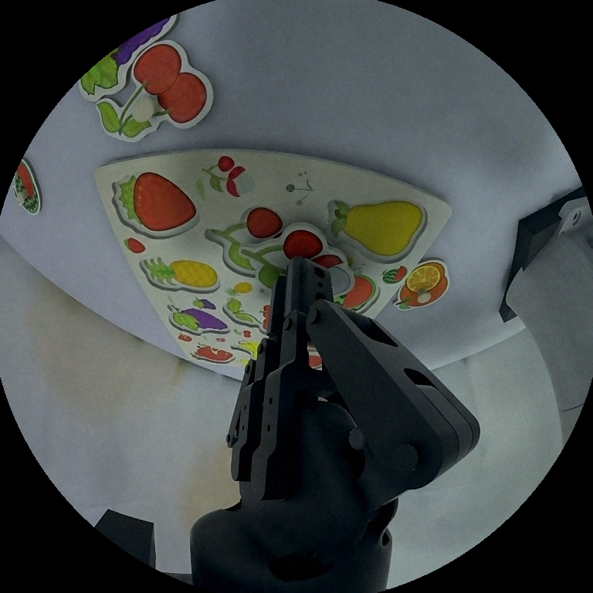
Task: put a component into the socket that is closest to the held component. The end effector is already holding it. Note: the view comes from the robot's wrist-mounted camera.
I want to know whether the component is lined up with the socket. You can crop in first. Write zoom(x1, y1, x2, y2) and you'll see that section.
zoom(170, 120, 460, 410)
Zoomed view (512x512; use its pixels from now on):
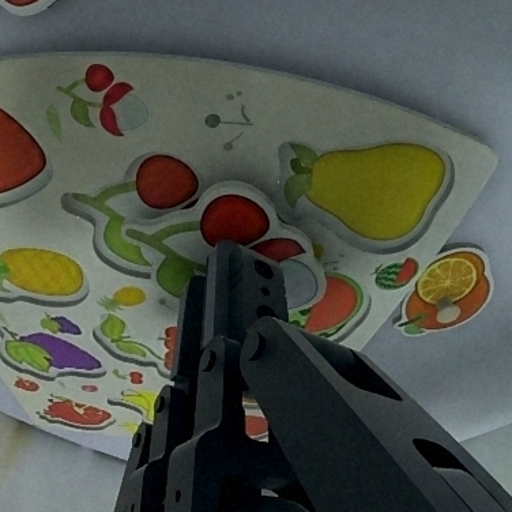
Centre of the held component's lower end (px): [230, 262]
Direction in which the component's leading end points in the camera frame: [-0.01, -0.80, 0.60]
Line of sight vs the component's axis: 46°
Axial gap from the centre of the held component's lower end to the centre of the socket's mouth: 9 mm
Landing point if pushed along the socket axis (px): [229, 245]
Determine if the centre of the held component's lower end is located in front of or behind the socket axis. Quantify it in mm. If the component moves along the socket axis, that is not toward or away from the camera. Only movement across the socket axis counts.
Behind, 3 mm
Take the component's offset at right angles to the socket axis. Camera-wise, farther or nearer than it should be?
Farther
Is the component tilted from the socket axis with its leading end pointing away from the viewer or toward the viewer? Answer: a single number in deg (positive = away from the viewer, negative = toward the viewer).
-1
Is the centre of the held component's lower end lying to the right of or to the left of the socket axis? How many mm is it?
Right, 23 mm
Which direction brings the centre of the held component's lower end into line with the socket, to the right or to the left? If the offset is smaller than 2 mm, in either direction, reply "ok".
Left
